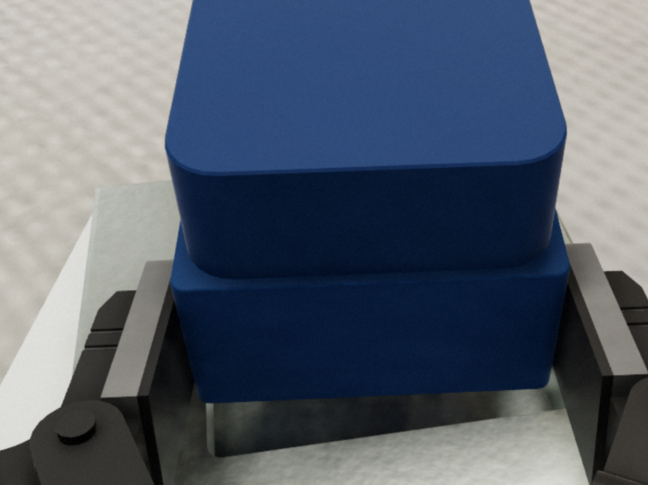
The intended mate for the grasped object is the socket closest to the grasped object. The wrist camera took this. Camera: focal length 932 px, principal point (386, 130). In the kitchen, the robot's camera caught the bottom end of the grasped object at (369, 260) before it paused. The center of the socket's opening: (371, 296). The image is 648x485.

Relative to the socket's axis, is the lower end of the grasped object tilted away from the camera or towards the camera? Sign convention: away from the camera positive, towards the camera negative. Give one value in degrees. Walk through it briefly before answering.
If it were straight, the grasped object would be seen about 47° from end-on
It's seen about 41° from end-on
Its back end leans 47 - 41 = 6° towards the camera, so its lower end points away from the camera
Answer: 6
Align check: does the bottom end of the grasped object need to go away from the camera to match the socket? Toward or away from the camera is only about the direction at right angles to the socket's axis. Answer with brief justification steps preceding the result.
Lower end at (369, 260), socket at (371, 296)
Gap along the axis ≈ 7.3 mm
Pushed straight in, it lands at (369, 286)
Its miss has a component of 9.4 px away from the camera
Scale that way ≈ 3.41 px/mm
Offset = 9.4 / 3.41 = 2.8 mm
Answer: no
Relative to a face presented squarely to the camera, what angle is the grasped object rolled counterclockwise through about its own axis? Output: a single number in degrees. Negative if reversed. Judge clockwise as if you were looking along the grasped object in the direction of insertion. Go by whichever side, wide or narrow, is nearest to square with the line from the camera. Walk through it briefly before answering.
Across its lower end, its midline runs from (212, 267) to (524, 254)
Square to the camera, that would run from (212, 266) to (524, 255)
So it's rolled about 1° counterclockwise
Answer: 1
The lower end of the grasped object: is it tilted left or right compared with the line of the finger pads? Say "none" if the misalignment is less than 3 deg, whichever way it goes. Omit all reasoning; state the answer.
none
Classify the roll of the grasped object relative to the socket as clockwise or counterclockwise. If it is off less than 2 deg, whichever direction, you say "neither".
clockwise
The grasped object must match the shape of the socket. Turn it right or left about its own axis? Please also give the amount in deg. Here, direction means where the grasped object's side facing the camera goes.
right, 7 deg
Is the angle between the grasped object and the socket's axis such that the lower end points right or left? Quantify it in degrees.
right, 1 deg
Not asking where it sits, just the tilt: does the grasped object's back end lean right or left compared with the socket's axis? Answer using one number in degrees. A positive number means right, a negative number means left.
-1
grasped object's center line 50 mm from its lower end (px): (363, 65)
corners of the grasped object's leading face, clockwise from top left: (225, 161), (502, 151), (551, 388), (195, 404)
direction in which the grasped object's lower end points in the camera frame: [0.01, 0.76, 0.66]
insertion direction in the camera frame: [-0.01, 0.82, 0.57]
